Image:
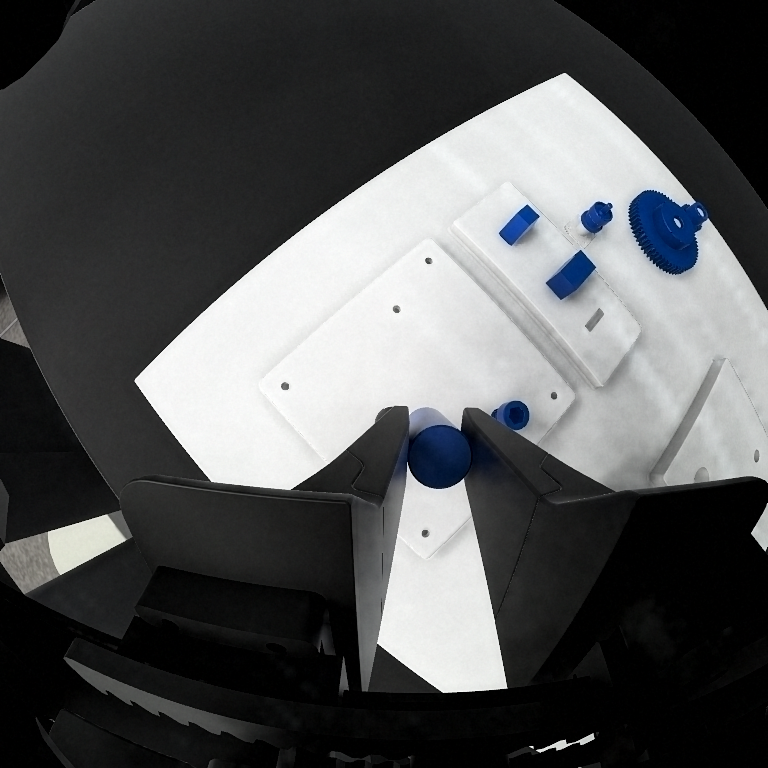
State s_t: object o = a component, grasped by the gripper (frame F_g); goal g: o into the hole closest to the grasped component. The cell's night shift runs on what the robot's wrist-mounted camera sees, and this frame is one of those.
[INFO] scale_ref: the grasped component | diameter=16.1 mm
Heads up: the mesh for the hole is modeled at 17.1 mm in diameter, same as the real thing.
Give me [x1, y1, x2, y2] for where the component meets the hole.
[370, 350, 530, 510]
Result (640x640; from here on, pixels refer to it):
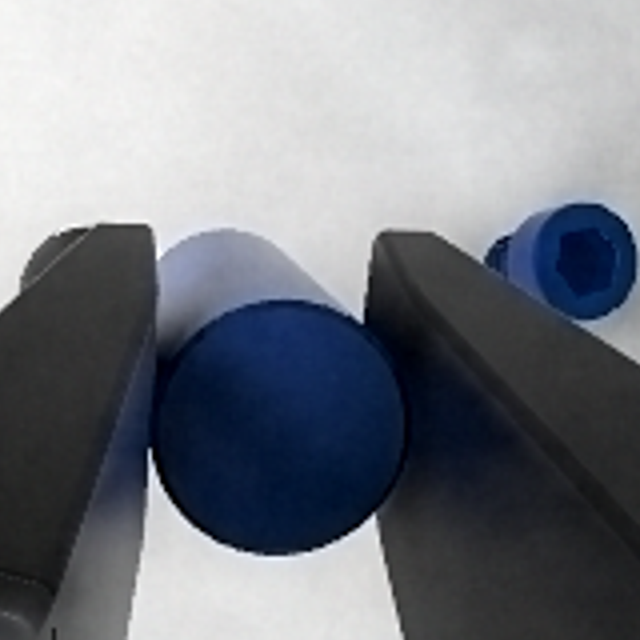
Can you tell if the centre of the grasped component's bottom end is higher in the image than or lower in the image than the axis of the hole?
Lower
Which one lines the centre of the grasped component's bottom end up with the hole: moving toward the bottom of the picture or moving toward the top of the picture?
Up
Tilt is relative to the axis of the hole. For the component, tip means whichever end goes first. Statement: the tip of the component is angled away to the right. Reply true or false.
true
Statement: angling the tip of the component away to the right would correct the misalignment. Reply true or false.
false
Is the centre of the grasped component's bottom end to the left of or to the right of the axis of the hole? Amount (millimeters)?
7.7 mm right
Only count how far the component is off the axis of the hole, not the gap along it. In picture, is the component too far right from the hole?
Yes
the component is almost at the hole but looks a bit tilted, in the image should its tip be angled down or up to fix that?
its tip should be angled down.
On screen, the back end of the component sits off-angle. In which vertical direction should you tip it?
Up
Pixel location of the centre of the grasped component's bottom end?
(223, 316)
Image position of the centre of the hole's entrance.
(97, 299)
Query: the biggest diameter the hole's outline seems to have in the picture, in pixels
157
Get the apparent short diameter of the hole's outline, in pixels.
154
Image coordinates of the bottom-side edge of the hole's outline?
(98, 377)
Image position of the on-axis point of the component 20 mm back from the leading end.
(242, 352)
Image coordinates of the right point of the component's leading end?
(311, 317)
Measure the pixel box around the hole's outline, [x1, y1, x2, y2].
[19, 220, 175, 377]
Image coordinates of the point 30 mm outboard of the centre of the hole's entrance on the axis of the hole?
(138, 288)
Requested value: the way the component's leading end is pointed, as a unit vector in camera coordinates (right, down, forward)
[0.03, -0.03, 1.00]
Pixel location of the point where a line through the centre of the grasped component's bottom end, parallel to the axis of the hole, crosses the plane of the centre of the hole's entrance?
(167, 322)
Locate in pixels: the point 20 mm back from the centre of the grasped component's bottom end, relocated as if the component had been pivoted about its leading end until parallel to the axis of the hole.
(274, 311)
